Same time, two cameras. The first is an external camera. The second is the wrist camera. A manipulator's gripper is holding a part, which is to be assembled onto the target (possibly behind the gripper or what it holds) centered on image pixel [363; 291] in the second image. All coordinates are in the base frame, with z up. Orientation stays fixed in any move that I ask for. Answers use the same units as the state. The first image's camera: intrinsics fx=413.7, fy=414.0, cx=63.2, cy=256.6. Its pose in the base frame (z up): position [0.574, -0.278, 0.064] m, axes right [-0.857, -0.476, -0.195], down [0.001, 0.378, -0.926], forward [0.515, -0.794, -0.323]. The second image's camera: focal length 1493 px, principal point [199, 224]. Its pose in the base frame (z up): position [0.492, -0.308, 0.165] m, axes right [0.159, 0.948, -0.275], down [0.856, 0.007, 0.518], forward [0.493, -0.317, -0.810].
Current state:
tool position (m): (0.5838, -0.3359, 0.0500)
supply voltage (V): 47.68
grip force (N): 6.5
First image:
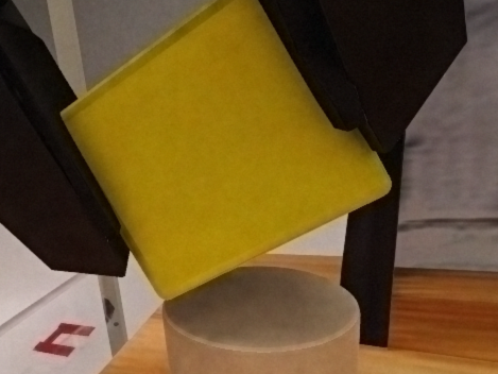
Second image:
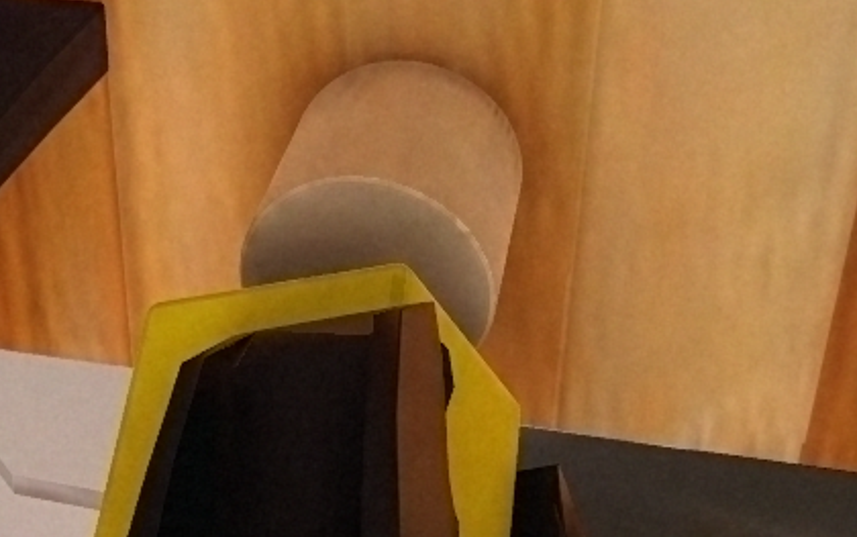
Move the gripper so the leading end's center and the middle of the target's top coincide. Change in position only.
(0.0002, 0.0006, -0.0116)
